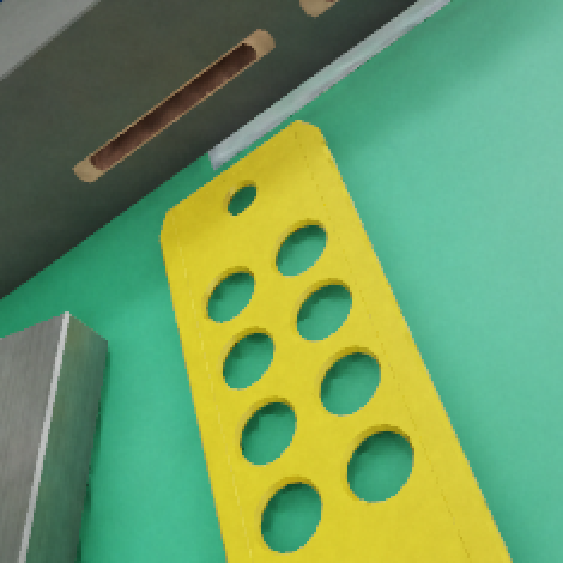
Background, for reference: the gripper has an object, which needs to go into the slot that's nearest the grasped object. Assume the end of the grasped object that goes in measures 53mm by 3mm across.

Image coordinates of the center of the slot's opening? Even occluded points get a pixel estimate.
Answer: (171, 109)

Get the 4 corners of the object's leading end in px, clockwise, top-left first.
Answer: (162, 212), (298, 115), (305, 122), (169, 218)

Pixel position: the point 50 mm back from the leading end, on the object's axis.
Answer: (272, 295)

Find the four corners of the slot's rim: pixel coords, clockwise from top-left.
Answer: (86, 159), (246, 40), (260, 55), (101, 172)

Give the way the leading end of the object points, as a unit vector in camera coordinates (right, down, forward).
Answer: [-0.16, -0.63, 0.76]

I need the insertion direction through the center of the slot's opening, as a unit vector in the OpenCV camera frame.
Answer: [-0.15, -0.64, 0.75]

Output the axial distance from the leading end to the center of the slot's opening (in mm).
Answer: 16.4 mm

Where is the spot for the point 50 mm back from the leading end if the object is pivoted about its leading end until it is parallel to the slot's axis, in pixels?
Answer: (270, 297)

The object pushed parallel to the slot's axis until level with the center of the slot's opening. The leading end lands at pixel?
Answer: (221, 133)

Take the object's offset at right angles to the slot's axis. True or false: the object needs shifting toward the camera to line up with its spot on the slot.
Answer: True

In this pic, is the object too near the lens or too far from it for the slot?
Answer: Too far

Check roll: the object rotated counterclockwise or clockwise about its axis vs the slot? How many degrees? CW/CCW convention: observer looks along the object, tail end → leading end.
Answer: 0°

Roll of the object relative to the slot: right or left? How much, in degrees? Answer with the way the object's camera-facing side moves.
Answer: 0°

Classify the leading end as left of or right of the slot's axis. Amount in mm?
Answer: right, 11.8 mm

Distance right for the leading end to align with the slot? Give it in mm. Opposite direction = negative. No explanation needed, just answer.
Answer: -11.8

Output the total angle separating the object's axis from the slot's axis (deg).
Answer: 1°
